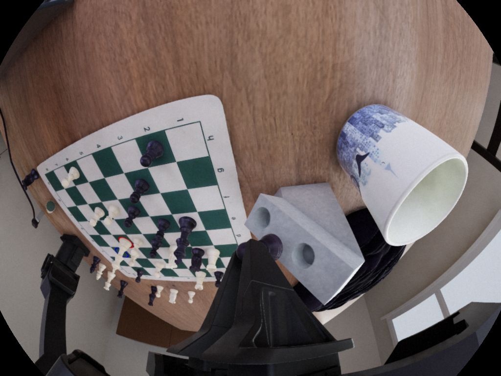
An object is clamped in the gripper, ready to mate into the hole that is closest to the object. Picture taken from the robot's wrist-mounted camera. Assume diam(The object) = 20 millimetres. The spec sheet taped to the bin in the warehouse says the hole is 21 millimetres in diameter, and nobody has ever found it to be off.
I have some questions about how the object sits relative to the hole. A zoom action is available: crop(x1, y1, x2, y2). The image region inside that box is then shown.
crop(210, 180, 340, 310)
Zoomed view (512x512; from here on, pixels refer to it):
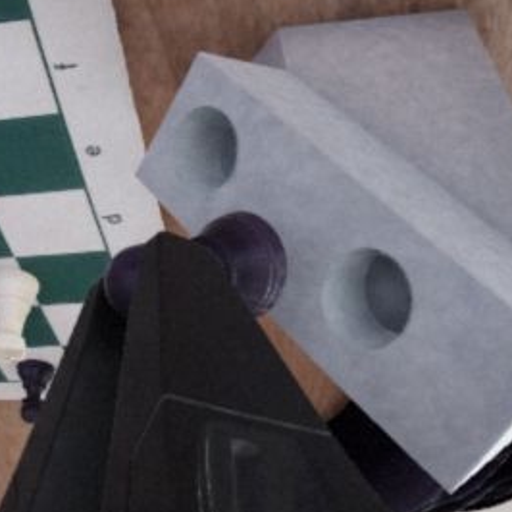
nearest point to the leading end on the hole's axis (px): x=291, y=316
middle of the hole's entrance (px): x=365, y=299
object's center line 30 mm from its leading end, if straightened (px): x=120, y=276
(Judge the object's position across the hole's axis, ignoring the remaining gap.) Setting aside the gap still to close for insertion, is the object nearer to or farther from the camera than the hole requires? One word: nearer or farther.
farther
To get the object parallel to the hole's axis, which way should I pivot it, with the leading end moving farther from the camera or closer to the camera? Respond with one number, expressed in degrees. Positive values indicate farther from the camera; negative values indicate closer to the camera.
0
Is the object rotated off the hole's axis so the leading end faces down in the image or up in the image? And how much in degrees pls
up, 3°
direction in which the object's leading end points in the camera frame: [0.69, 0.12, 0.71]
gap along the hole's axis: 26.5 mm
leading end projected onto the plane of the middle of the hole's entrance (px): x=320, y=256
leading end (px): x=242, y=265
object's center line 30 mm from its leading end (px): x=122, y=285
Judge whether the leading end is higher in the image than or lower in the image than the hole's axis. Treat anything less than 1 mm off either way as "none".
higher
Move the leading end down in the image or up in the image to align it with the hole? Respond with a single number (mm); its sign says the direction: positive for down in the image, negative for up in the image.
10.5
